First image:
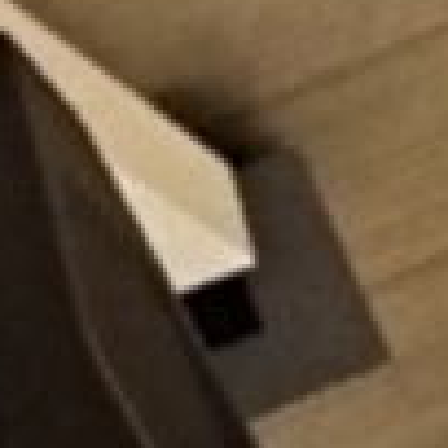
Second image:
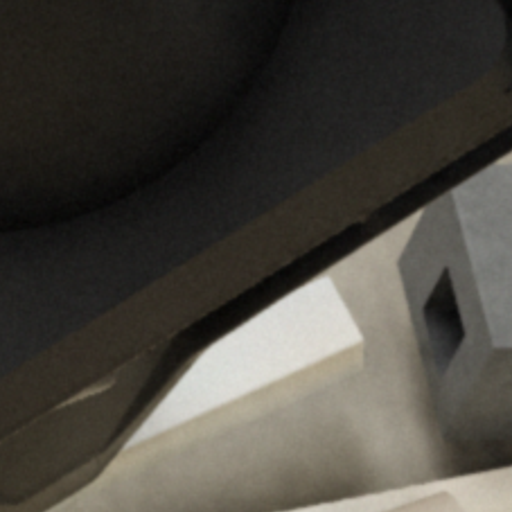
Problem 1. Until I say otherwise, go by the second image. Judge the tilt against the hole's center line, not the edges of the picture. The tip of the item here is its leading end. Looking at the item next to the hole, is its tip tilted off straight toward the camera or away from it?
Its tip is tilted off toward the camera.
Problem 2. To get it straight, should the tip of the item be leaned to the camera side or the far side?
Lean it 8.3° to the far side.
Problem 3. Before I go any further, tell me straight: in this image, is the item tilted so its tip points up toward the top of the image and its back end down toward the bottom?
Yes
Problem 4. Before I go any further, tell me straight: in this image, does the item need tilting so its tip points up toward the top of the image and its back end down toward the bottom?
No
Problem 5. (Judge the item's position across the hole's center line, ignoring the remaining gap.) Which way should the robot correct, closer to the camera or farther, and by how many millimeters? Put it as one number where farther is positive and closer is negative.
-5.5 mm
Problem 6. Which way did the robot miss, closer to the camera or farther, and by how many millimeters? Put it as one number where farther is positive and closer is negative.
+5.5 mm
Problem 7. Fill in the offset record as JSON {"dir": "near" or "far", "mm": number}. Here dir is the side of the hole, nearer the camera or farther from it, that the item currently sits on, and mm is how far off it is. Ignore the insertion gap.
{"dir": "far", "mm": 5.5}
